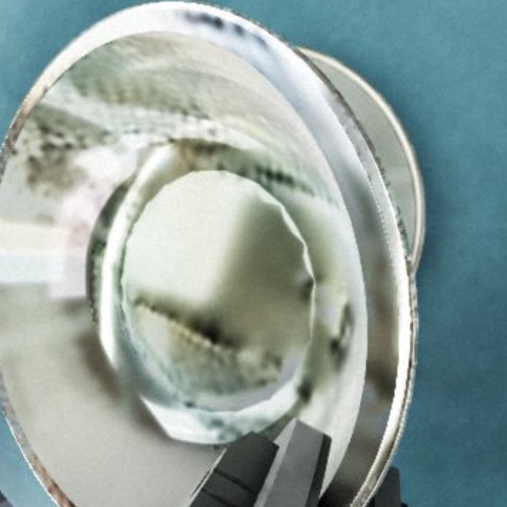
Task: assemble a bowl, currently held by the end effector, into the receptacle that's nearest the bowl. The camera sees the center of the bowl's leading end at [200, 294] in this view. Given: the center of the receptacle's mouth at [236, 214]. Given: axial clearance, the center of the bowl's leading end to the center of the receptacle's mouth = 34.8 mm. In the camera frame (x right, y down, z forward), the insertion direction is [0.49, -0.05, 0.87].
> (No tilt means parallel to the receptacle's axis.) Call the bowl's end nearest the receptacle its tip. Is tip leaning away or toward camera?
toward
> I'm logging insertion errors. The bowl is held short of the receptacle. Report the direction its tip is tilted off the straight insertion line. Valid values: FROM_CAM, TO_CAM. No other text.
TO_CAM
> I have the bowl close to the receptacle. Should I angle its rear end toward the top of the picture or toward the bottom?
Bottom
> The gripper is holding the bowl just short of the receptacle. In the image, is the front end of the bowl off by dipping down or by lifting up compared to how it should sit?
down
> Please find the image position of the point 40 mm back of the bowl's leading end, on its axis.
[83, 309]
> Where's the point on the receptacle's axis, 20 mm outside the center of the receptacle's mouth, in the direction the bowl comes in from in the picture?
[210, 215]
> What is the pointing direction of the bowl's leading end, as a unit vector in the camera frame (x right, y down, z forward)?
[0.62, 0.05, 0.78]
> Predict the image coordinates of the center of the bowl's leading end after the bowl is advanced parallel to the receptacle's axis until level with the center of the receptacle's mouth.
[248, 274]
